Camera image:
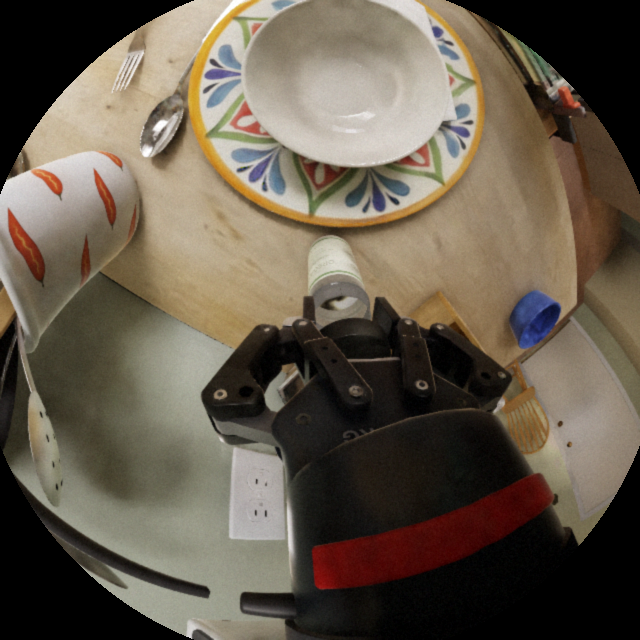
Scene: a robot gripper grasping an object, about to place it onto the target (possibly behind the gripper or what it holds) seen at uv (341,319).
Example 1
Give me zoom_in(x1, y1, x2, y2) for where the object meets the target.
zoom_in(280, 270, 420, 410)
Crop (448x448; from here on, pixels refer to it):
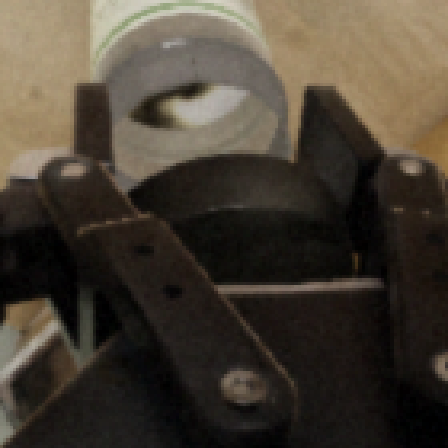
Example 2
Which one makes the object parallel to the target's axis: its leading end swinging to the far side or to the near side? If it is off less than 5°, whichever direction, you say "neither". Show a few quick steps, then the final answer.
Leading end at (222, 242)
10 mm back along its center line: (229, 280)
If it were straight, that would be at (229, 279)
The difference has a component of 0.9 px to the far side
At about 3.15 px/mm, that's 0.9 / 3.15 = 0.3 mm
Its tail end leans asin(0.3 / 10) = 2° that way, so its leading end points to the near side
Answer: neither
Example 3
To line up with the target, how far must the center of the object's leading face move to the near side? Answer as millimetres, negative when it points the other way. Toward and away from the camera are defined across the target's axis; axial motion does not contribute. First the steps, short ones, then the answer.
Leading end at (222, 242), target at (196, 158)
Gap along the axis ≈ 21.6 mm
Pushed straight on, it lands at (208, 172)
Its miss has a component of 15.6 px to the far side
Scale that way ≈ 3.29 px/mm
Offset = 15.6 / 3.29 = 4.7 mm
Answer: 4.7
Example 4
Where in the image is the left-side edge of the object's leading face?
(102, 264)
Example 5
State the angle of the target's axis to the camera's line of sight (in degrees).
42°
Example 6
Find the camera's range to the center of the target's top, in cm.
16.9 cm
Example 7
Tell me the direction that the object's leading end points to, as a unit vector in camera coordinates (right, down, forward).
[-0.06, -0.68, 0.73]
